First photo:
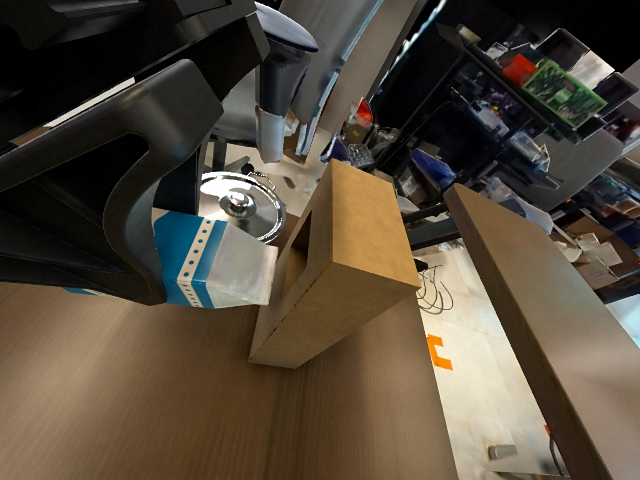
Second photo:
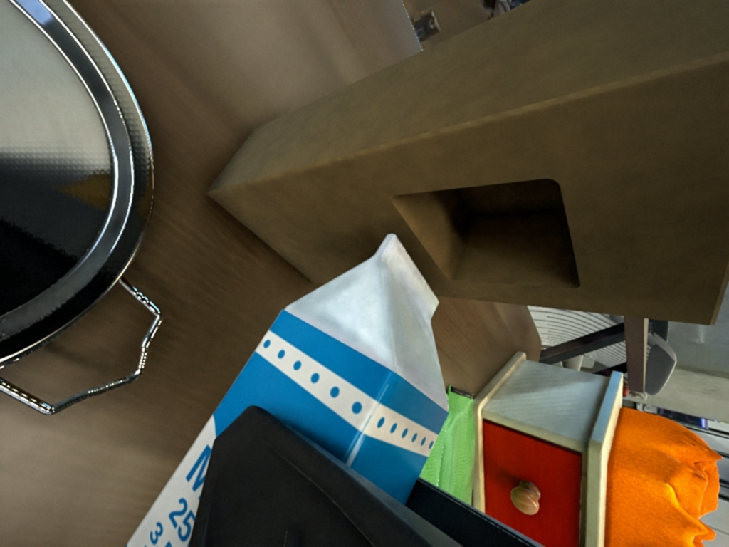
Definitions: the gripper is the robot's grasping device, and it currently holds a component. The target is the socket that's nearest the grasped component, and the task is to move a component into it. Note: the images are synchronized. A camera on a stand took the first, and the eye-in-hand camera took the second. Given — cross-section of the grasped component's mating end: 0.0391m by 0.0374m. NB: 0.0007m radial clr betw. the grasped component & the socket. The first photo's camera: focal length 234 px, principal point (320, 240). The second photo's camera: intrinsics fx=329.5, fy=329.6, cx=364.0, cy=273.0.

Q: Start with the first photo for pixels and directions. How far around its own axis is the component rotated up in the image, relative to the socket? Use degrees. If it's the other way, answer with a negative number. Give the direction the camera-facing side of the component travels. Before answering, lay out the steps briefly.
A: Across its leading end, its midline runs from (269, 304) to (278, 248)
Matched to the socket, that would run from (269, 303) to (278, 250)
So it's rolled about 7° down in the image
So: -7

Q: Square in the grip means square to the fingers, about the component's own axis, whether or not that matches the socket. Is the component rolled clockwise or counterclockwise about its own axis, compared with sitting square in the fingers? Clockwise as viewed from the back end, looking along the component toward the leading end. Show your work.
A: Across its leading end, its midline runs from (269, 304) to (278, 248)
Square in the fingers, that would run from (269, 303) to (278, 250)
So it's rolled about 7° clockwise
So: Clockwise

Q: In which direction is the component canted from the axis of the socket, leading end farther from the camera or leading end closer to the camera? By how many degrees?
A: Closer, 7 degrees

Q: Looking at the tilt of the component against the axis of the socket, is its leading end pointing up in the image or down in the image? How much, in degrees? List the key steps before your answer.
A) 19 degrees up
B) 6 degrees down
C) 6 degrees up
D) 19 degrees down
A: Leading end at (274, 274)
50 mm back along its center line: (185, 261)
If it were straight, that would be at (184, 251)
The difference has a component of 10.1 px down in the image
At about 1.85 px/mm, that's 10.1 / 1.85 = 5.5 mm
Its back end leans asin(5.5 / 50) = 6° that way, so its leading end points up in the image
So: C

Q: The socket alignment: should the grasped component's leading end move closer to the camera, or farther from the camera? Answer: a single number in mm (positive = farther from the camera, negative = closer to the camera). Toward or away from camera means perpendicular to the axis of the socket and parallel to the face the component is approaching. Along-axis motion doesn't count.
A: -13.7
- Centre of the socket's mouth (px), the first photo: (296, 254)
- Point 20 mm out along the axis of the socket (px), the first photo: (261, 244)
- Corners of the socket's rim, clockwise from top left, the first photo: (312, 207), (307, 266), (281, 301), (290, 246)
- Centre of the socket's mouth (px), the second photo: (484, 242)
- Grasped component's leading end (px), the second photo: (417, 270)
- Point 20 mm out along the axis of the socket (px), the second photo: (462, 310)
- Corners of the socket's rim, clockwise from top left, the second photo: (387, 196), (557, 174), (582, 289), (446, 279)
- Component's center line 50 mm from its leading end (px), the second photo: (328, 429)
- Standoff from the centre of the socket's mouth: 7.1 mm
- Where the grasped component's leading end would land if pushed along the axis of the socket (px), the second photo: (425, 251)
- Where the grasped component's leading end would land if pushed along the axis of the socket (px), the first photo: (285, 277)

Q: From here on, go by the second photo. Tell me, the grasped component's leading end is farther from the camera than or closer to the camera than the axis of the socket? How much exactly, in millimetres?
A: Farther, 13.6 mm
